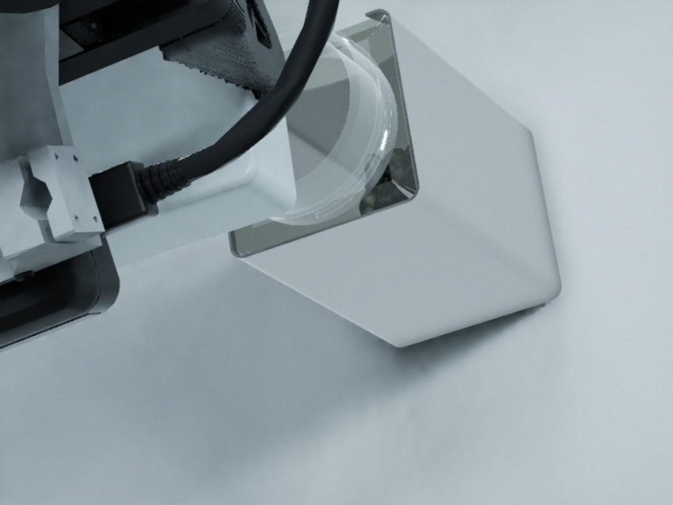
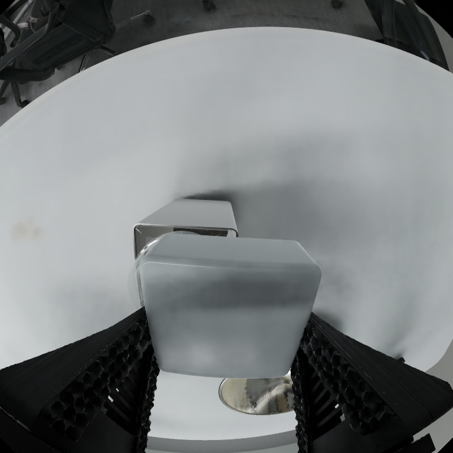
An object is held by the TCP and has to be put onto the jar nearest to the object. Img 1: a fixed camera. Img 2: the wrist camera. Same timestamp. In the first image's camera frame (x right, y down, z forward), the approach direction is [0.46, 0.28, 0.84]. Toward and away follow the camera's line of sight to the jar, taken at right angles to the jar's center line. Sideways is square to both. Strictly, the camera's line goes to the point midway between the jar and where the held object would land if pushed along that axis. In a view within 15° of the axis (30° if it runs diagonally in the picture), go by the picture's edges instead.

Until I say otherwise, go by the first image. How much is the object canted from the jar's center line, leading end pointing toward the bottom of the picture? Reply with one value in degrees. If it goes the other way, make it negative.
2
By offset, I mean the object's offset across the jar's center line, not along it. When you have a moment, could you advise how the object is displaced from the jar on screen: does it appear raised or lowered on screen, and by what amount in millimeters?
Lowered, 20.2 mm
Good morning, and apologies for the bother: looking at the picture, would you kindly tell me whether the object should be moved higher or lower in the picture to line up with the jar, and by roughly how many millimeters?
Higher, by 20.2 mm
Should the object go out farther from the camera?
No
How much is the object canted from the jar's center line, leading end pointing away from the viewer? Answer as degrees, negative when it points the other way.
0
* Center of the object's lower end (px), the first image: (187, 142)
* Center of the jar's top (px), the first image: (273, 108)
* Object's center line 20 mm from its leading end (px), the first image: (150, 115)
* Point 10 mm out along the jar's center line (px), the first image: (255, 96)
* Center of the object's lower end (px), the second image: (227, 298)
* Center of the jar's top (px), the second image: (176, 294)
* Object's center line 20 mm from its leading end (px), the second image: (226, 328)
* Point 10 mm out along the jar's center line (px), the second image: (172, 306)
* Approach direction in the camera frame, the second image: [-0.02, -0.26, 0.97]
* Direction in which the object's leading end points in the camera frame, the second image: [0.01, -0.28, 0.96]
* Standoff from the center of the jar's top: 5.3 mm
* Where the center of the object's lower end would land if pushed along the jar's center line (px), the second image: (227, 292)
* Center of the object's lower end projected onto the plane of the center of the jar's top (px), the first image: (197, 148)
